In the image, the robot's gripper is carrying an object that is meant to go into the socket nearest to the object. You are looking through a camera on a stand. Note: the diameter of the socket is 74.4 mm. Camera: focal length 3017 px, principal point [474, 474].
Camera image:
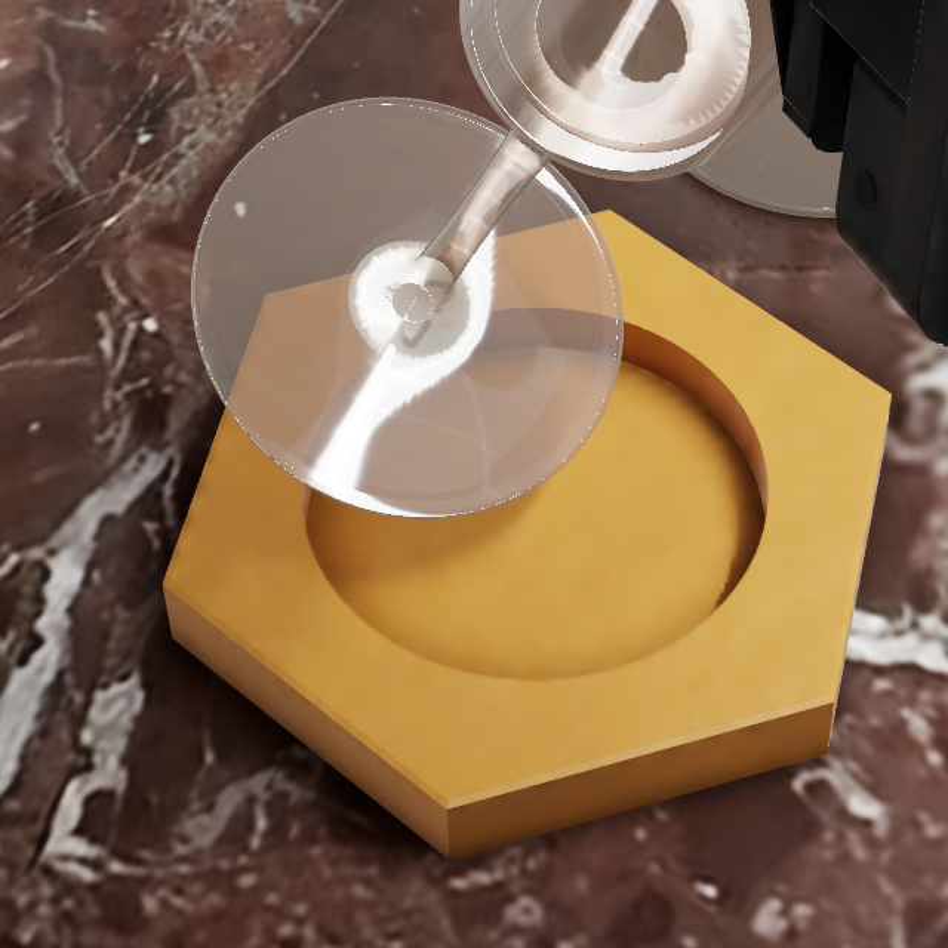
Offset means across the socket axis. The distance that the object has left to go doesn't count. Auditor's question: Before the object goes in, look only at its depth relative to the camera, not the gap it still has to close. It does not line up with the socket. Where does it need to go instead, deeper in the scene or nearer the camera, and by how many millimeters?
Nearer the camera, 21.5 mm
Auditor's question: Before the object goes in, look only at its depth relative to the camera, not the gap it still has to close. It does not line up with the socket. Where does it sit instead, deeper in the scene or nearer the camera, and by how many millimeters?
Deeper in the scene, 21.5 mm
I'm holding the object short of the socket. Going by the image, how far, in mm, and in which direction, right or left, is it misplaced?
18.7 mm, left
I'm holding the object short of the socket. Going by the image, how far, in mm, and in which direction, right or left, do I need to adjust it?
18.7 mm, right
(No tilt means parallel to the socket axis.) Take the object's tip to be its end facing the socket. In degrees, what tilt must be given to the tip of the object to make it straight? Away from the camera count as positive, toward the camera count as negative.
-21°
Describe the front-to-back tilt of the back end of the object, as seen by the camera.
Leaning toward the camera
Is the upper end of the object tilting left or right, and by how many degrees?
Right, 16 degrees
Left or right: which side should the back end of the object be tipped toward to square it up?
Left
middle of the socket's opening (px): [534, 484]
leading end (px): [409, 306]
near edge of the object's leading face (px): [393, 518]
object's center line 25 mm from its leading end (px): [450, 251]
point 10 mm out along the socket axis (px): [533, 446]
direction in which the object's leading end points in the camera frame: [-0.27, 0.28, 0.92]
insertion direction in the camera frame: [0.03, 0.61, 0.79]
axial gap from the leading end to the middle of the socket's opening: 19.7 mm
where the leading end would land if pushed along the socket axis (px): [414, 385]
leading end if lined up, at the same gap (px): [533, 407]
